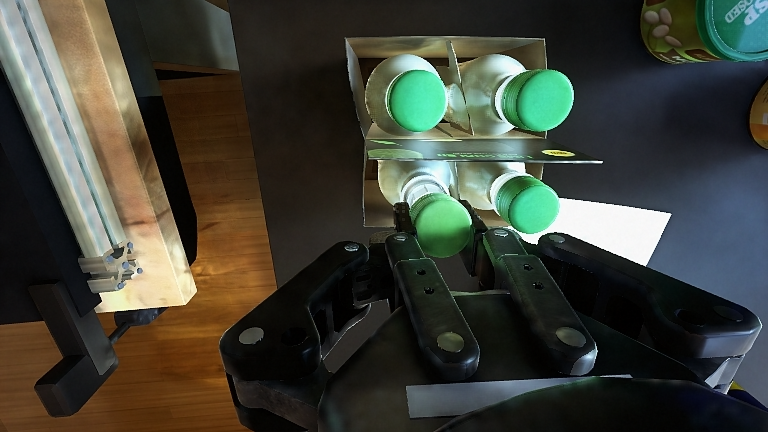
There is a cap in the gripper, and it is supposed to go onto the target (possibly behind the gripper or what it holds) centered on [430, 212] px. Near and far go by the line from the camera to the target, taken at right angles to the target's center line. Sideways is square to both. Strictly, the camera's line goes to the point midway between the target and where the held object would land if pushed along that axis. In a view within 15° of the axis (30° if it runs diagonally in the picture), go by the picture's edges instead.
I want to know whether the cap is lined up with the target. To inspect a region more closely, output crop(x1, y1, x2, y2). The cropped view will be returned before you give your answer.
crop(380, 180, 480, 280)
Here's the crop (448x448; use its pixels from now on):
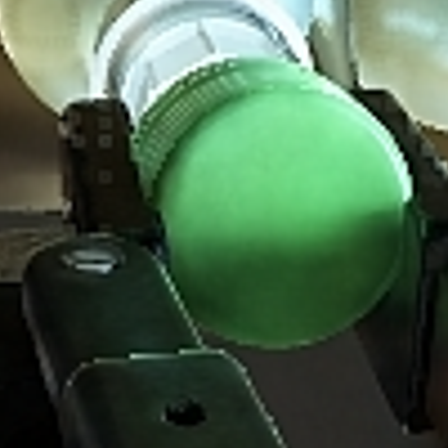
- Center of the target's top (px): (227, 143)
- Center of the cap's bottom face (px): (246, 181)
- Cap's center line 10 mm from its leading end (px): (266, 203)
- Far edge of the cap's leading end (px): (299, 289)
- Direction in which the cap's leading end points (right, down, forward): [-0.04, -0.20, 0.98]
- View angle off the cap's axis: 16°
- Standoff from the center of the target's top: 7.8 mm
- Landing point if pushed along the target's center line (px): (234, 154)
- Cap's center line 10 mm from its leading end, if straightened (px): (264, 218)
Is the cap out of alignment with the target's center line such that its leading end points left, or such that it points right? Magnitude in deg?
5° left
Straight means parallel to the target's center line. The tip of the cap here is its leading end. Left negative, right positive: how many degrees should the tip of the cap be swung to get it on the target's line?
5°
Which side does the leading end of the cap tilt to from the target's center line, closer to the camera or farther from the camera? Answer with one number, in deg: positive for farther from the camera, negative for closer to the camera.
8
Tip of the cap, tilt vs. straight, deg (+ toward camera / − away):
-8°
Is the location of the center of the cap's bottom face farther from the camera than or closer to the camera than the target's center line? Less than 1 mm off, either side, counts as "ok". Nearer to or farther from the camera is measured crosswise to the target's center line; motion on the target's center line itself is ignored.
Farther
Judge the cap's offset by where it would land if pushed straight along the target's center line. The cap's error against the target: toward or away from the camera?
Away
